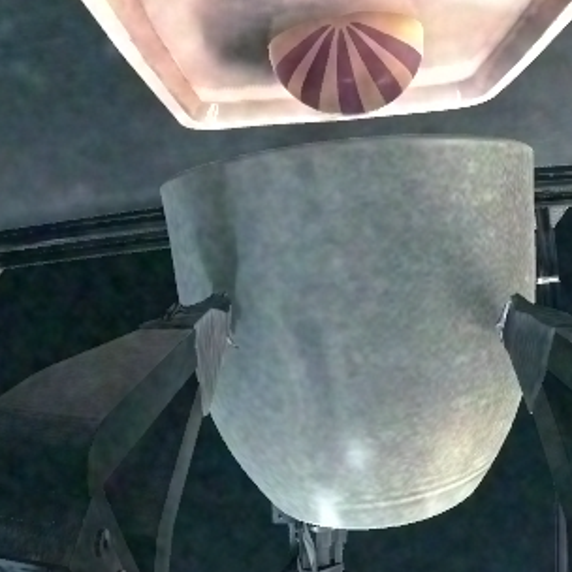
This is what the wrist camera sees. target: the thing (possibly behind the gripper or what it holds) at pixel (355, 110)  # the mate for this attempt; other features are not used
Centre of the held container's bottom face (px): (348,166)
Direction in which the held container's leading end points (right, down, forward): [-0.09, -0.99, -0.06]
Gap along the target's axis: 21.8 mm
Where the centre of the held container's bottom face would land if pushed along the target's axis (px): (340,105)
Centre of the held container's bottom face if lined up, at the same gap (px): (363,169)
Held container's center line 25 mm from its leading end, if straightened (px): (356,239)
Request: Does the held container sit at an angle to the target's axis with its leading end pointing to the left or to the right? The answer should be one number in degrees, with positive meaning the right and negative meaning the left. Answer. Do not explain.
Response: 1
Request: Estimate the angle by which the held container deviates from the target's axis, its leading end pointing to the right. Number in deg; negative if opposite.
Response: 1
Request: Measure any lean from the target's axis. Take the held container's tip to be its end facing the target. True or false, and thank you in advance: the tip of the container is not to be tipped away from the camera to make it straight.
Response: False
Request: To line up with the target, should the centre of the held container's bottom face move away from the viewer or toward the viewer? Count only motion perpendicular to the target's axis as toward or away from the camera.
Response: Away
